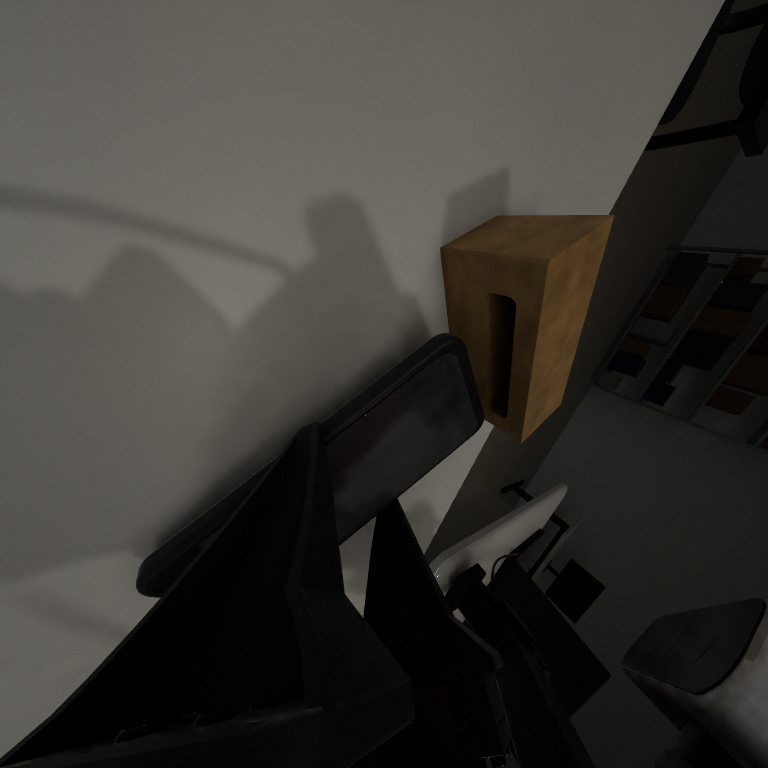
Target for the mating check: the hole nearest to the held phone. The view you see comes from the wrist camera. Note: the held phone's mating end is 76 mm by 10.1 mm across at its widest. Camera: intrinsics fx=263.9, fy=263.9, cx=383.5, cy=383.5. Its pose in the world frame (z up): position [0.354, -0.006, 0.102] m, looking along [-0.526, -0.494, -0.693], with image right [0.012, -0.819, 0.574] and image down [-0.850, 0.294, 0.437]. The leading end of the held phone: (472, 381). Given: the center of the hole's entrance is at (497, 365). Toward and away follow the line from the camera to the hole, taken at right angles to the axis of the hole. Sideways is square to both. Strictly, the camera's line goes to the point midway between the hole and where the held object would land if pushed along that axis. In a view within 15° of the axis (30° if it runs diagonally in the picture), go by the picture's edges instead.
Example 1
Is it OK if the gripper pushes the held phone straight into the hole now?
No. Swing the held phone's rear end 12° to the near side, pivoting on its leading end. Move the held phone 0.22 cm toward the bottom of the picture. Then slide it straight in.

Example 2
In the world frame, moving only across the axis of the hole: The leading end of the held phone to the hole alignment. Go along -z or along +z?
+z

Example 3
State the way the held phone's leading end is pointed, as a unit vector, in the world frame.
[0.48, -0.87, 0.12]
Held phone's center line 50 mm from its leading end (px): (396, 441)

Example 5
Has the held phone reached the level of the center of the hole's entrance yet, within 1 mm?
No
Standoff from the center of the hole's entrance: 1.77 cm
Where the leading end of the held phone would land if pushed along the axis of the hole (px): (494, 362)
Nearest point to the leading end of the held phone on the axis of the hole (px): (475, 383)
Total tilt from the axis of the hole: 12°
